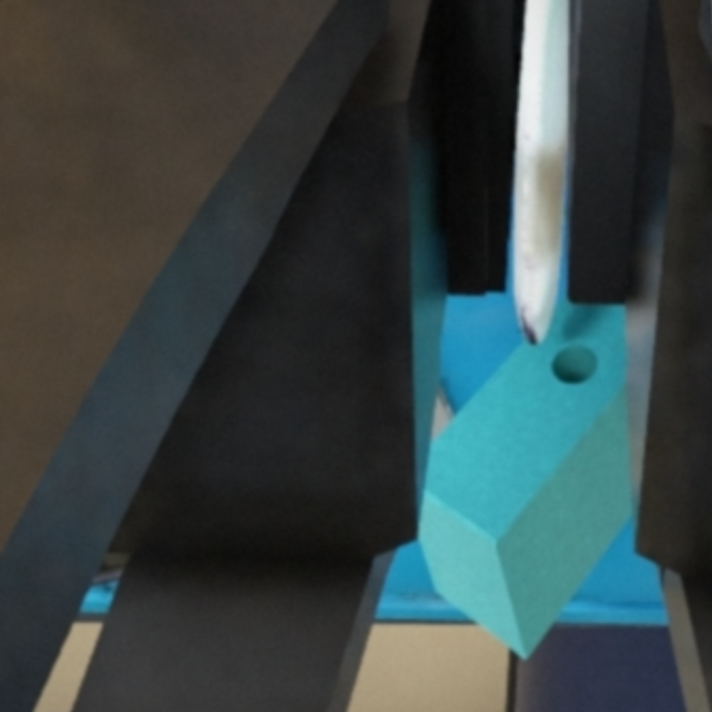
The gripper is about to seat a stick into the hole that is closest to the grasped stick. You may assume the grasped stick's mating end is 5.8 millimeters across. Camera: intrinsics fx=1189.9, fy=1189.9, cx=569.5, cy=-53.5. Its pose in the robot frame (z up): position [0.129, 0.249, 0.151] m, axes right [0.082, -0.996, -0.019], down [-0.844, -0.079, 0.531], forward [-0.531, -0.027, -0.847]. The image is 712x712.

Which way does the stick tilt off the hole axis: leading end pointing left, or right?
left
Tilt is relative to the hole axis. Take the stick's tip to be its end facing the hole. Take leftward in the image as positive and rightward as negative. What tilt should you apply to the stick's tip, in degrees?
-9°
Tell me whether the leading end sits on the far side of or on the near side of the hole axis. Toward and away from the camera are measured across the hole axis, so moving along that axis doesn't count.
near side
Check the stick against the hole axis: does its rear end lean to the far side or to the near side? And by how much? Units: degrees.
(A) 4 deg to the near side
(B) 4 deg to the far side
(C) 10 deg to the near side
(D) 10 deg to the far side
A
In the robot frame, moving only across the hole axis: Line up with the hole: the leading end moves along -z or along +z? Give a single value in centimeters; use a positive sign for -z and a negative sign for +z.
0.20
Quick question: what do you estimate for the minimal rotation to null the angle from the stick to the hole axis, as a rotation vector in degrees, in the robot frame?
[0, 2, 10]
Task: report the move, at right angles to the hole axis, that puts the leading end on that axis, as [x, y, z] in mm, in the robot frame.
[0.9, -4.6, -2.0]
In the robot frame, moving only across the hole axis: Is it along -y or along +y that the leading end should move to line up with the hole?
-y
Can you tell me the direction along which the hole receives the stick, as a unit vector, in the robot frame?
[-0.98, -0.20, 0.00]
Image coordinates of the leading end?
[533, 340]
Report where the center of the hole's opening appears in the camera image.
[574, 364]
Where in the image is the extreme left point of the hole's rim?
[551, 369]
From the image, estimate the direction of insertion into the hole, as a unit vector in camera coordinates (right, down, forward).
[0.12, 0.84, 0.53]
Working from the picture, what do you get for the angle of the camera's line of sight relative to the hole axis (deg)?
39
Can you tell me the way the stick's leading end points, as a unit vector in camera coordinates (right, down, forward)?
[-0.04, 0.82, 0.57]
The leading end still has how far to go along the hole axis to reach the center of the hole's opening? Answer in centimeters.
0.82 cm
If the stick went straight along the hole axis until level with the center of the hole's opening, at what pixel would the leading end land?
[541, 378]
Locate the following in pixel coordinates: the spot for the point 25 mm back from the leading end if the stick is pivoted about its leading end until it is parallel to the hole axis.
[506, 208]
